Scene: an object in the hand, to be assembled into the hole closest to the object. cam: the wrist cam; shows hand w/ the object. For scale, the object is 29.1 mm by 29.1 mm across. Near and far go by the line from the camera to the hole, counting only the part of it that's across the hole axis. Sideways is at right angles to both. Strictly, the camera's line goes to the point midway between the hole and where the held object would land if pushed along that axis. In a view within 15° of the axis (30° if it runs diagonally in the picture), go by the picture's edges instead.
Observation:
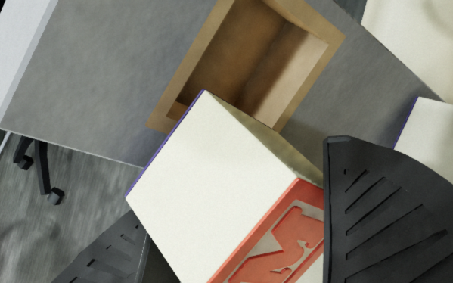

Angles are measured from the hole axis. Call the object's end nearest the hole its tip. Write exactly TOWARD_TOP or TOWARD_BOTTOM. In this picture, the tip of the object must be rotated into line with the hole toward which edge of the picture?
TOWARD_BOTTOM
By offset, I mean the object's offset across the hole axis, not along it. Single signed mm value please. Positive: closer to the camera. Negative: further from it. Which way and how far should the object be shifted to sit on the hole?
-0.7
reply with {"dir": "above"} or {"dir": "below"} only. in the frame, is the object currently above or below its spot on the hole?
{"dir": "below"}
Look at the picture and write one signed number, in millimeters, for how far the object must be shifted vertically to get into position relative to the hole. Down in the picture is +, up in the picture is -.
-21.8 mm
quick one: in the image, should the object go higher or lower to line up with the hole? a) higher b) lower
a
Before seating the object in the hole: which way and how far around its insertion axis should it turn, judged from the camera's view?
counterclockwise 4°
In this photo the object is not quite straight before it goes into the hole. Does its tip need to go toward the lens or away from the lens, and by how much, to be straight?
Away from the lens, 4°
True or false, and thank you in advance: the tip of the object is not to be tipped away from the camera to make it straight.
False
